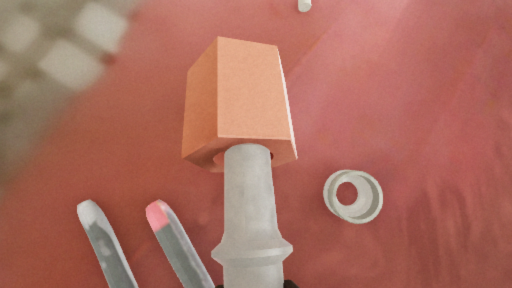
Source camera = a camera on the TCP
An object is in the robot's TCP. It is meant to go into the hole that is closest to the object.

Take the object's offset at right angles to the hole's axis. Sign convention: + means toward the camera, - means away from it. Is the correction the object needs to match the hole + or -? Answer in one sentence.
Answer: The correction is -.
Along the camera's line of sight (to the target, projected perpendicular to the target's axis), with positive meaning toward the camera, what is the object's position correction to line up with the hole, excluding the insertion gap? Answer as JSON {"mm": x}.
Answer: {"mm": -10.6}
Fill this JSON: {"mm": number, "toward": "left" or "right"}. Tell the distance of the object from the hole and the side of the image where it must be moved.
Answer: {"mm": 1.5, "toward": "left"}
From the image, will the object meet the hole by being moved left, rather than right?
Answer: Yes
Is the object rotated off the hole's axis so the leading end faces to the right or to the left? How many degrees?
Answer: 0 degrees
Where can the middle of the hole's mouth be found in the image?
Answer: (243, 159)
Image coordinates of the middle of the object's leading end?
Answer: (247, 151)
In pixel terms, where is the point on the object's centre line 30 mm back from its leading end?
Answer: (251, 243)
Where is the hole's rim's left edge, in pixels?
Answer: (213, 160)
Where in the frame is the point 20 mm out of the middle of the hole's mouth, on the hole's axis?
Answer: (246, 210)
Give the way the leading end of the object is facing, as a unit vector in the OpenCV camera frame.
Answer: [-0.07, -0.91, 0.41]
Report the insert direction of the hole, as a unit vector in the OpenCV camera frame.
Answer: [-0.07, -0.92, 0.38]
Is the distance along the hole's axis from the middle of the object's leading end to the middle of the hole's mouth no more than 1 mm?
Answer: yes
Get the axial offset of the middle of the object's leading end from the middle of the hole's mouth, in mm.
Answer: 0.7 mm
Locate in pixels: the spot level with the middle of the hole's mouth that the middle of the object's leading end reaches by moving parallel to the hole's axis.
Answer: (247, 149)
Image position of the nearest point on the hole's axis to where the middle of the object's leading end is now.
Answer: (243, 160)
